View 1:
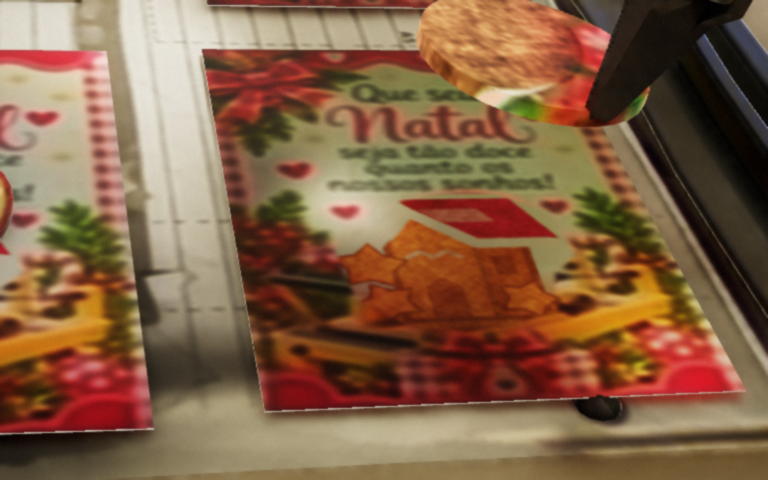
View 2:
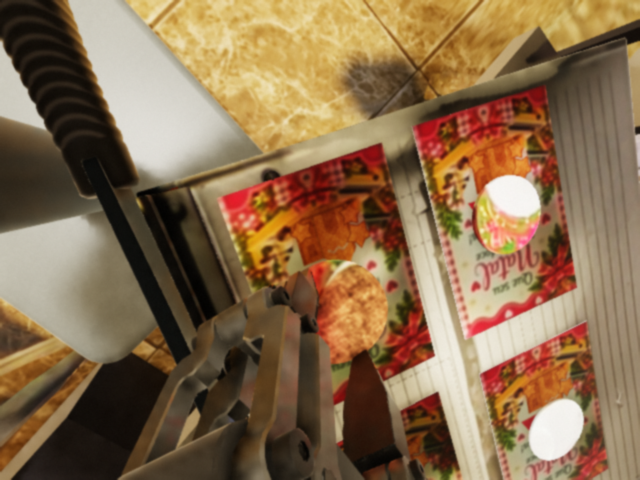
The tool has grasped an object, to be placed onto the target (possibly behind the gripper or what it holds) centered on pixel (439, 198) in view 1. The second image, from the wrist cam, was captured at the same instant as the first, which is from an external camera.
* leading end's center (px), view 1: (530, 65)
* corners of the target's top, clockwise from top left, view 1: (199, 44), (561, 50), (750, 396), (263, 410)
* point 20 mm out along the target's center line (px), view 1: (451, 125)
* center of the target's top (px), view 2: (339, 287)
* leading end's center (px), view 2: (333, 311)
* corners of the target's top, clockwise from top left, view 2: (214, 194), (382, 142), (436, 358), (299, 422)
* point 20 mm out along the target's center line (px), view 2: (350, 297)
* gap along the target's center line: 0.0381 m
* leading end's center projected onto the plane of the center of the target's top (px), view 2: (314, 289)
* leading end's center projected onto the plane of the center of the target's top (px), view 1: (504, 208)

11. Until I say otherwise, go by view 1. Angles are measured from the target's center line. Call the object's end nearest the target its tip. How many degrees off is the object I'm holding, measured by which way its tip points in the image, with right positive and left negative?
-7°

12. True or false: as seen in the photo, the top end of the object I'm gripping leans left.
False

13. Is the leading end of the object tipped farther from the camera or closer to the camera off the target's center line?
closer

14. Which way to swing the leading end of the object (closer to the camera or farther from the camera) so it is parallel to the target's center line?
farther
